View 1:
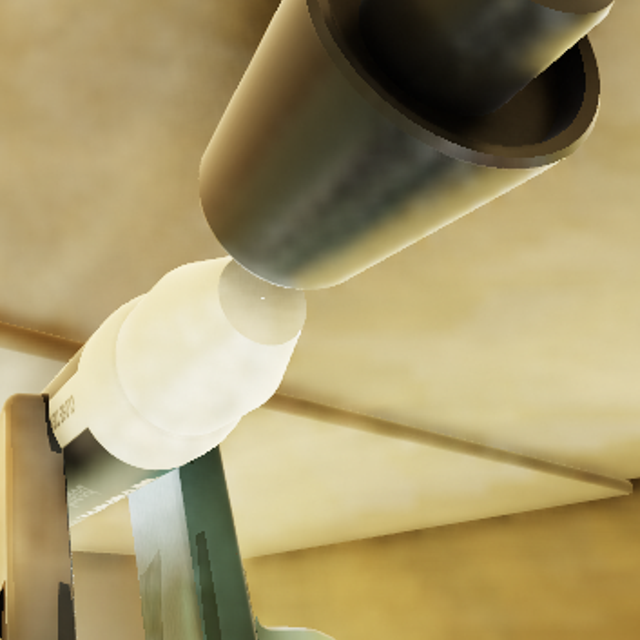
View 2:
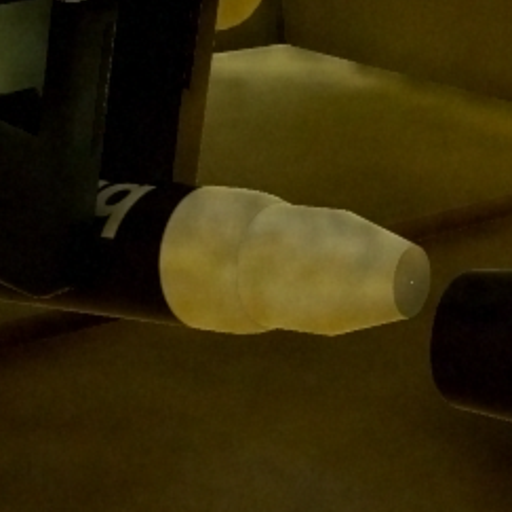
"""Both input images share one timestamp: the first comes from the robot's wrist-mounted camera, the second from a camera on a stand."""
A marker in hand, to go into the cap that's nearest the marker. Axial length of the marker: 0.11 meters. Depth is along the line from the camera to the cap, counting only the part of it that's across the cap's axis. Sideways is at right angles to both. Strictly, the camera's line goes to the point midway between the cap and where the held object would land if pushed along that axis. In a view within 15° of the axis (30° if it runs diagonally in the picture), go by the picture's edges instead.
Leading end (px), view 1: (262, 297)
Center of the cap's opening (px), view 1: (286, 200)
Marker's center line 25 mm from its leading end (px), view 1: (162, 378)
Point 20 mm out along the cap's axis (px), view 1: (201, 289)
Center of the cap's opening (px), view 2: (464, 338)
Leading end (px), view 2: (412, 281)
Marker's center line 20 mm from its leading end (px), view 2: (266, 264)
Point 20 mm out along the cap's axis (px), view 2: (312, 319)
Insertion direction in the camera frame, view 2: [0.91, 0.09, -0.41]
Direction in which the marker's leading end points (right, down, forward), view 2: [0.89, 0.10, -0.43]
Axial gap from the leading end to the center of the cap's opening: 6 mm
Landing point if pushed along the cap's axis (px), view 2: (461, 286)
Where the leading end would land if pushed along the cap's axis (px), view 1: (295, 269)
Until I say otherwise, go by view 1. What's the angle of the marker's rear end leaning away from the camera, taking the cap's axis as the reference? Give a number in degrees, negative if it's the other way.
-1
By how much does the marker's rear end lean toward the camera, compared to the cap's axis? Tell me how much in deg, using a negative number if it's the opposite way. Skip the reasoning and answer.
1
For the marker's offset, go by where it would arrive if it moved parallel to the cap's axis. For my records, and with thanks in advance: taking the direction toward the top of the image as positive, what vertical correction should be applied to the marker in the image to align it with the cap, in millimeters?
+4 mm
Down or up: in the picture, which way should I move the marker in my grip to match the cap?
up
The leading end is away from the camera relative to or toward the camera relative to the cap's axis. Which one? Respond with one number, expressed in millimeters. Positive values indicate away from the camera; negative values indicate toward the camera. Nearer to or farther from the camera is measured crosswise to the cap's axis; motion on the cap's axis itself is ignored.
-4
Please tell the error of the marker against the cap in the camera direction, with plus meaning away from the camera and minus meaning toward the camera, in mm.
-4 mm
